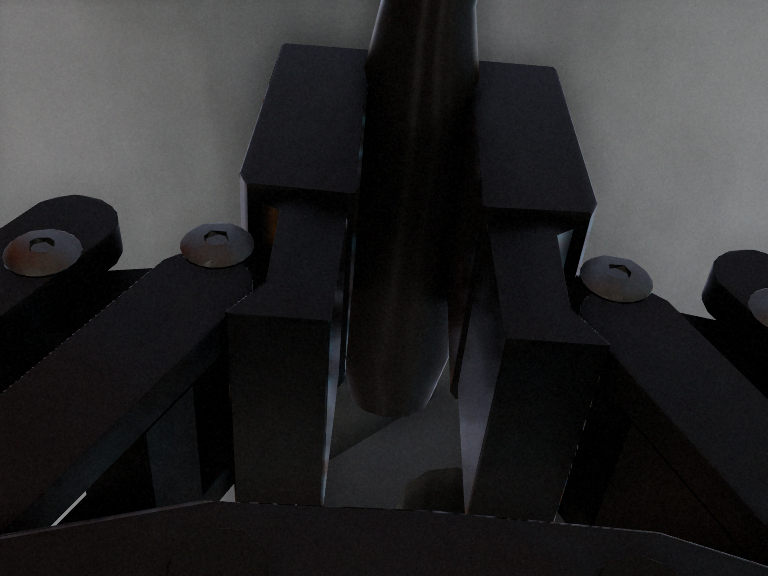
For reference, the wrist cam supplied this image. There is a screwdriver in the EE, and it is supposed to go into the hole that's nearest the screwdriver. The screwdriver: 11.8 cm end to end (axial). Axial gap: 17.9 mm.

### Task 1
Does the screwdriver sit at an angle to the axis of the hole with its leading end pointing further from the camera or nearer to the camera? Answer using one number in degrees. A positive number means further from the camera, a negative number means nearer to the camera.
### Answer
-11
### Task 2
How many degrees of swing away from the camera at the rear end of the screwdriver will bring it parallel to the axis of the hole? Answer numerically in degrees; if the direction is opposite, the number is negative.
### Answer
-11
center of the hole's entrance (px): [454, 514]
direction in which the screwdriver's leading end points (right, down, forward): [-0.08, 0.86, 0.51]
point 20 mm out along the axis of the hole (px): [476, 391]
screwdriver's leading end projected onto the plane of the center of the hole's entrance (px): [379, 509]
